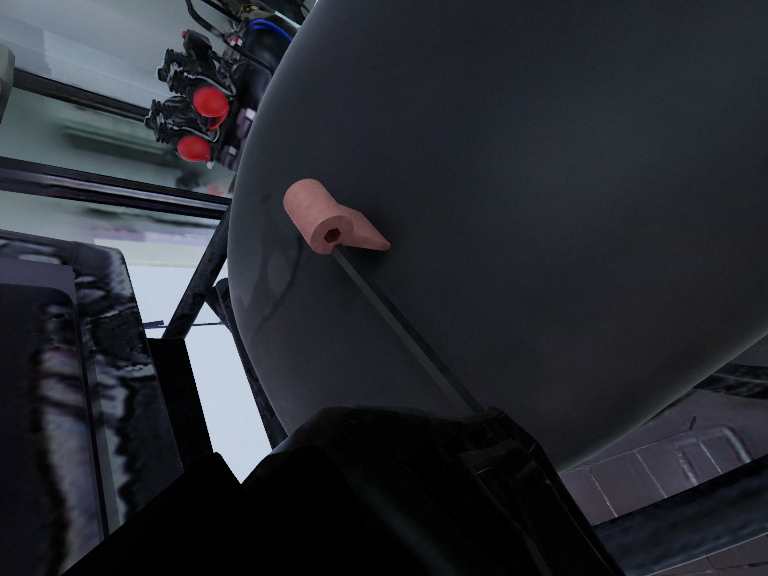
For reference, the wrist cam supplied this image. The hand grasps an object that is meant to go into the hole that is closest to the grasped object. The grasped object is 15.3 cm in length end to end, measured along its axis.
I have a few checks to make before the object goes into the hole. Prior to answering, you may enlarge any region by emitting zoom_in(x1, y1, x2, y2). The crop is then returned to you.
zoom_in(270, 200, 370, 300)
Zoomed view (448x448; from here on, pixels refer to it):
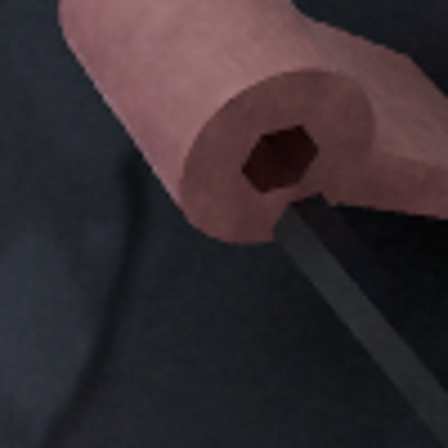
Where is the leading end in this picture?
(303, 221)
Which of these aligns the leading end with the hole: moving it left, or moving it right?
Right
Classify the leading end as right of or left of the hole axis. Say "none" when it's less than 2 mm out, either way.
none
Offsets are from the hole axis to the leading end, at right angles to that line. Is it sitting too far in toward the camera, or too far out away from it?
Too far out away from it
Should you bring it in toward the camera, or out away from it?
In toward the camera
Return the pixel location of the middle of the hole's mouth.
(280, 159)
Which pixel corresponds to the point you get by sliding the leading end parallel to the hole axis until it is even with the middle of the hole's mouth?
(278, 188)
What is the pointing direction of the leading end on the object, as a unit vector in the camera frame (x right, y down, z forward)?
[-0.56, -0.65, 0.51]
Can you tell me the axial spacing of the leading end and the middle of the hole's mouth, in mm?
4.2
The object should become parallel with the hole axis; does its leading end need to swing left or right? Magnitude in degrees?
2° right
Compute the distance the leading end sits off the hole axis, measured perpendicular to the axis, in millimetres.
2.8
